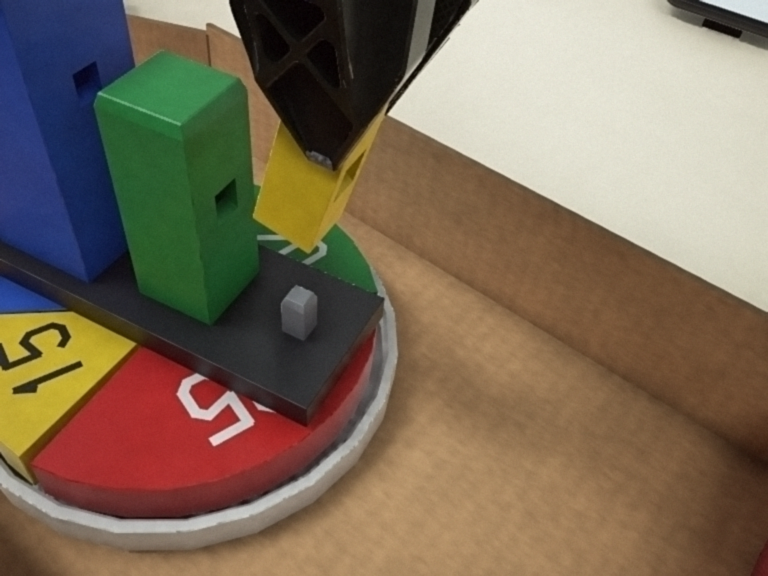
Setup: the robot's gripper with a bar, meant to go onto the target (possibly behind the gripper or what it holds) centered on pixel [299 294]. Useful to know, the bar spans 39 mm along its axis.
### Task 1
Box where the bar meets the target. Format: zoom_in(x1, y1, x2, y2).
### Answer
zoom_in(170, 140, 410, 380)
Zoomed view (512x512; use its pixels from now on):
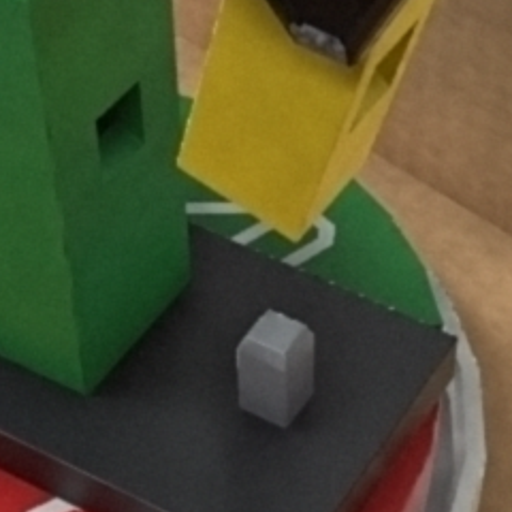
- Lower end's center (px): [272, 164]
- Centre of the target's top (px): [275, 330]
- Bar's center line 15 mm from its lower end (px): [309, 60]
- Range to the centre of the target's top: 17.4 cm
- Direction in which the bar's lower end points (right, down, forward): [-0.32, 0.56, 0.77]
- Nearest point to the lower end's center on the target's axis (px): [274, 159]
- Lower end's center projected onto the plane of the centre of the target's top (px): [274, 335]
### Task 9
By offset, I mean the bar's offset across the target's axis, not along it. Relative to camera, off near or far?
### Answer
Near
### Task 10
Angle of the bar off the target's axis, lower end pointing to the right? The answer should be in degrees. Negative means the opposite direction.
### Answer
-13
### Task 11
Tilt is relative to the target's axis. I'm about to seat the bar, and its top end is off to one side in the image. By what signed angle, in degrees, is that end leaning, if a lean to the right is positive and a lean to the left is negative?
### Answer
13°
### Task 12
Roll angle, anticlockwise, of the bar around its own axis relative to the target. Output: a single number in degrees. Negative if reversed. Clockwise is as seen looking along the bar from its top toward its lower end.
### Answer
0
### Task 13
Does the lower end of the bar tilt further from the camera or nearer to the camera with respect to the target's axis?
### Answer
Further
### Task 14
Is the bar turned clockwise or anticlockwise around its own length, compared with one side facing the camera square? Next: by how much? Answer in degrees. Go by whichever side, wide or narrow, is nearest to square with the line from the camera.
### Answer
Clockwise, 17°
